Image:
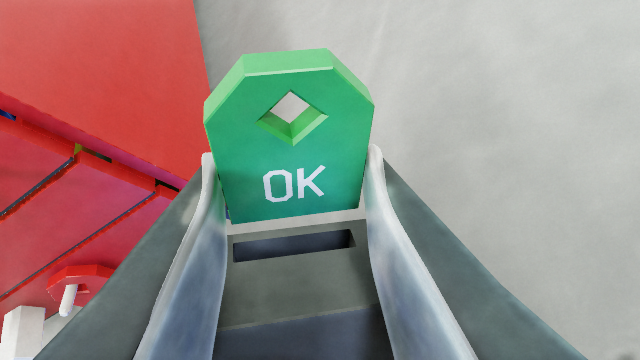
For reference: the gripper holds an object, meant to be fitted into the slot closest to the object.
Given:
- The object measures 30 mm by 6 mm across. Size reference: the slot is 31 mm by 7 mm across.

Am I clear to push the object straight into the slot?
Not yet. Tilt the object's tail end 16° away from the viewer, pivoting on its leading end. Then guide it straight in.
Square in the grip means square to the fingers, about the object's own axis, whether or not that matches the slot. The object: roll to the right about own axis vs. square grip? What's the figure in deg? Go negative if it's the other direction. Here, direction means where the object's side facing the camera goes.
6
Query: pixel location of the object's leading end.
[294, 206]
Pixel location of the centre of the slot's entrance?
[294, 244]
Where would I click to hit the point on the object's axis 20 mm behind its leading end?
[291, 147]
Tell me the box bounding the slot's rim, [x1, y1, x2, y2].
[232, 228, 356, 262]
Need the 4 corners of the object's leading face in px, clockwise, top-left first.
[230, 204], [353, 189], [358, 209], [231, 225]
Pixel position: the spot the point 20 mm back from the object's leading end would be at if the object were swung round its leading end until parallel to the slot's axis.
[292, 131]
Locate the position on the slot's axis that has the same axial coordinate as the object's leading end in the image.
[293, 207]
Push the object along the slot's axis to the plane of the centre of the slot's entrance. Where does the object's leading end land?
[296, 244]
